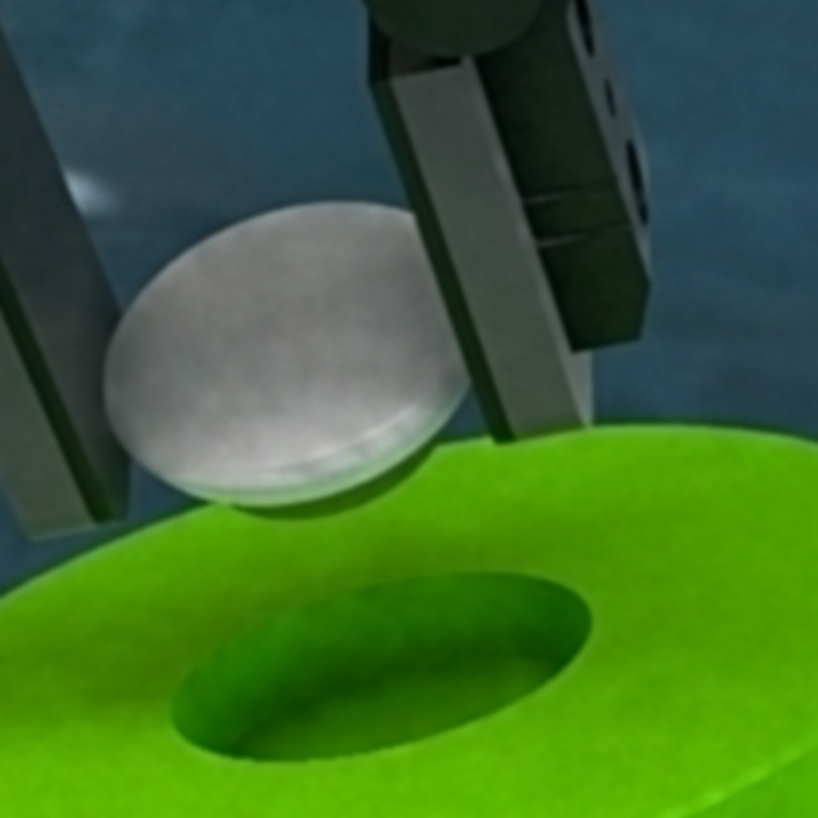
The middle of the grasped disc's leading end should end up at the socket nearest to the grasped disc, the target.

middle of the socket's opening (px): (381, 664)
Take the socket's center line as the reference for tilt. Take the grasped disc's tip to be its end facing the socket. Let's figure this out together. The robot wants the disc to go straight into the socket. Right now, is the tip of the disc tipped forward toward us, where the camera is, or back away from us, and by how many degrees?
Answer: Back away from us, 22 degrees.
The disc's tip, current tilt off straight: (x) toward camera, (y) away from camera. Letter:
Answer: y
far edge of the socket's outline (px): (361, 588)
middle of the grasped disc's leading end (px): (324, 424)
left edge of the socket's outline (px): (170, 718)
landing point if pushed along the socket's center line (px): (385, 666)
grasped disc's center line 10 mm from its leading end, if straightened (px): (292, 298)
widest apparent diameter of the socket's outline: 431 px
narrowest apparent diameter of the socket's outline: 162 px
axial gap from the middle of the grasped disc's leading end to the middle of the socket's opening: 19 mm
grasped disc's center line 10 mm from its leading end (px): (286, 327)
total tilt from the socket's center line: 22 degrees
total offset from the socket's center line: 1 mm
